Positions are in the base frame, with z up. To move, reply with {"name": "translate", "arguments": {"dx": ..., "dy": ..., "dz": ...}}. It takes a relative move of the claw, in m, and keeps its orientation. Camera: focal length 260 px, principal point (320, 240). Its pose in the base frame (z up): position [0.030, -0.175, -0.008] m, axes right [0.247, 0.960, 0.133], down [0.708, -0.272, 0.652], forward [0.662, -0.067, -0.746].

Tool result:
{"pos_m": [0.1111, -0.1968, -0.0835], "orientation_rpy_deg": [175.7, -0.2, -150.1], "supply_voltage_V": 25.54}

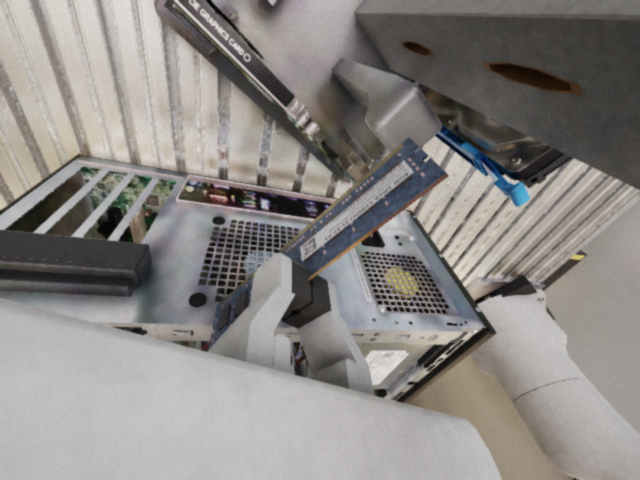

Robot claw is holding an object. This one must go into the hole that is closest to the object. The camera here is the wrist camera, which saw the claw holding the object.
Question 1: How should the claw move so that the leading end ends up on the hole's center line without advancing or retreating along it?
{"name": "translate", "arguments": {"dx": 0.0016, "dy": 0.0009, "dz": -0.0016}}
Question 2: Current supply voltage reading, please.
25.54 V
